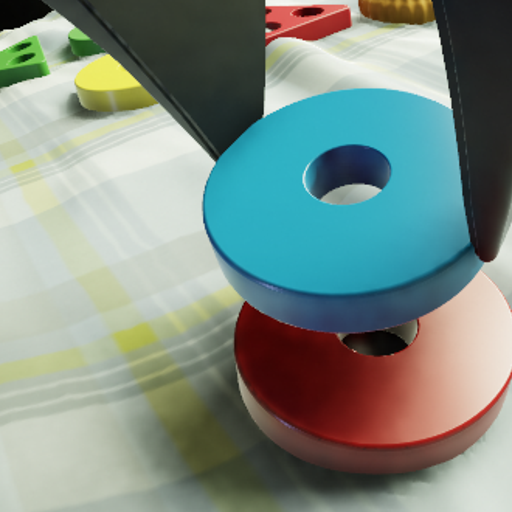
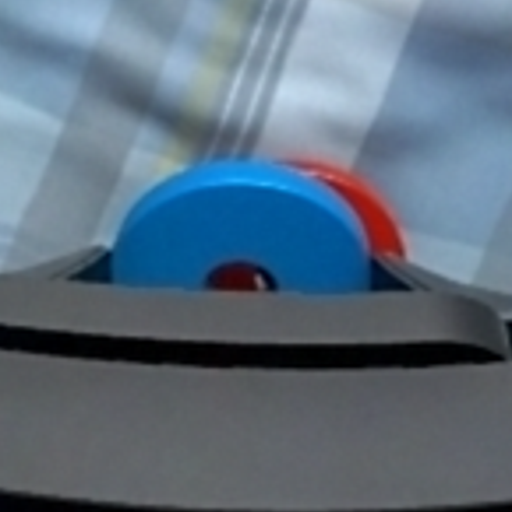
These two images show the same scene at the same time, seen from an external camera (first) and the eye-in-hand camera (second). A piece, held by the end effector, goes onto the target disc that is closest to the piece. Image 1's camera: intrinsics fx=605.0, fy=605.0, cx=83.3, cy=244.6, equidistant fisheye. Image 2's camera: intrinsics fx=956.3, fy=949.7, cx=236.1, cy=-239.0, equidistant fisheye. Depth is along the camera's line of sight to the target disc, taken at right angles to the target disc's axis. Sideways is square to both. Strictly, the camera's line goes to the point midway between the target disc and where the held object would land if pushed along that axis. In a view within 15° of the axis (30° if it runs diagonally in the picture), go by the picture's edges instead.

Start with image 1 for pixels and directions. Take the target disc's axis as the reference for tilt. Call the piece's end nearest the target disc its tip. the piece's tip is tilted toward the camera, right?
no

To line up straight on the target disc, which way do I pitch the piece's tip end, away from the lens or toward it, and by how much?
Toward the lens, 10°

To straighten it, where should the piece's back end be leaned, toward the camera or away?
It should be leaned away from the camera.

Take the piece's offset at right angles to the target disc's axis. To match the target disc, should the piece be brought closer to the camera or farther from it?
Closer

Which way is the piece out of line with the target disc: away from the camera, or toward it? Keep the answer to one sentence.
It is out of line away from the camera.

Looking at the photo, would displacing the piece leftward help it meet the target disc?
No

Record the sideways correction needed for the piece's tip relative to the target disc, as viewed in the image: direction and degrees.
Left, 5°

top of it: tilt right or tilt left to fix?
right

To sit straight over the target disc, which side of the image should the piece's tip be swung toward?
Left
